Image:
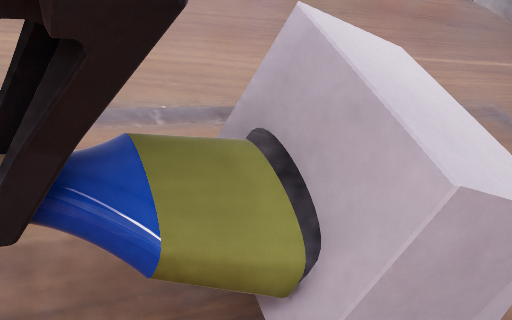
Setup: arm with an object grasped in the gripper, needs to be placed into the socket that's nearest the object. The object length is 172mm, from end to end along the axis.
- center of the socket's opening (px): [271, 201]
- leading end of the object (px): [259, 212]
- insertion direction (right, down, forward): [0.80, 0.19, 0.56]
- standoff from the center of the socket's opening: 2.9 mm
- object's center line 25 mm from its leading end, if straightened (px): [184, 199]
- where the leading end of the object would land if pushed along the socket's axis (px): [267, 214]
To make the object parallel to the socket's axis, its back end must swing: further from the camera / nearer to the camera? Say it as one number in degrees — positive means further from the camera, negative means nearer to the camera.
-3.1
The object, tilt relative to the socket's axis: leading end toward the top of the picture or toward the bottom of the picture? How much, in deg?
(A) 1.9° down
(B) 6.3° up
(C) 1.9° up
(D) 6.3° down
B
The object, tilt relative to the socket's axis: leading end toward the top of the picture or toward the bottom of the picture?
up
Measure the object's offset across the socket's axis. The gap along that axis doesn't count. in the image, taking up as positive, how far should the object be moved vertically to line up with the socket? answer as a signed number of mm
+4.0 mm
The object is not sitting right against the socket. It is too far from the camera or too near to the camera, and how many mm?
Too far from the camera, by 0.8 mm.
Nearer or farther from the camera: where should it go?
nearer
